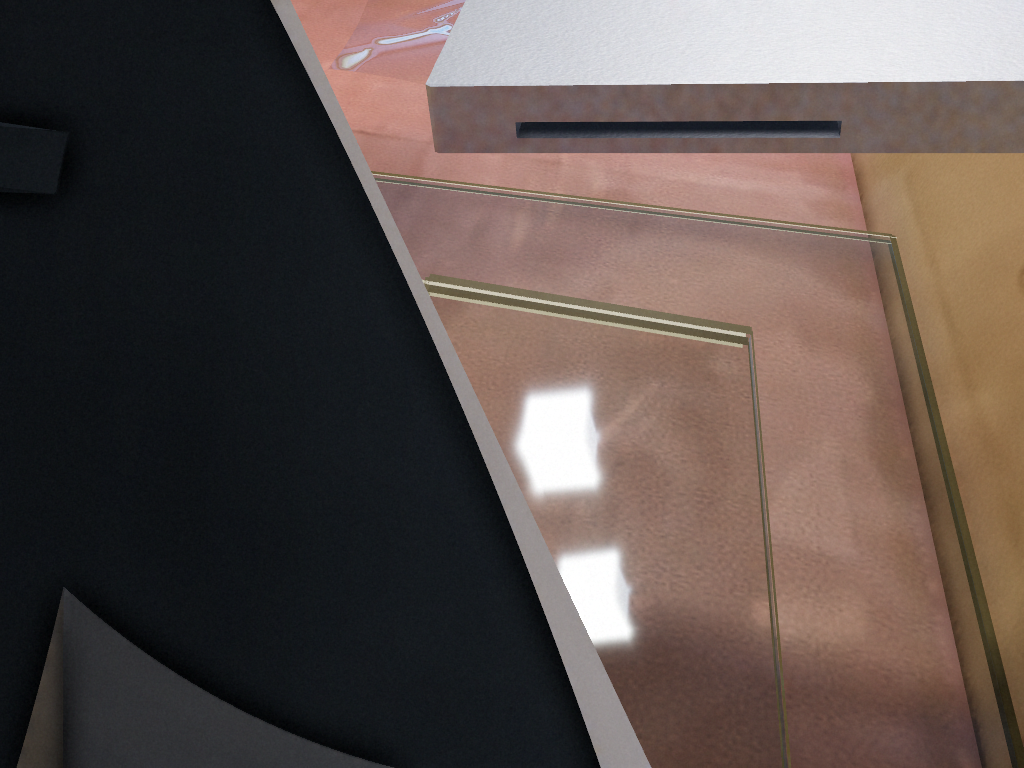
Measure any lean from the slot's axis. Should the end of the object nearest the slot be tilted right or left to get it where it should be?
right
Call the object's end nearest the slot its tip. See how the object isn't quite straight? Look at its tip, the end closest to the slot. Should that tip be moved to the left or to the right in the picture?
Right
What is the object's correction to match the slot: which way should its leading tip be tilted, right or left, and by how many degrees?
Right, 2 degrees
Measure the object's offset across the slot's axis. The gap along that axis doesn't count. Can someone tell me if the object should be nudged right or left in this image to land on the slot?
It should be nudged right.
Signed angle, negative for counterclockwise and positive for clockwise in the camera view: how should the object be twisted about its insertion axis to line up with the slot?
-10°
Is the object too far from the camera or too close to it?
Too far from the camera, by 16.1 mm.
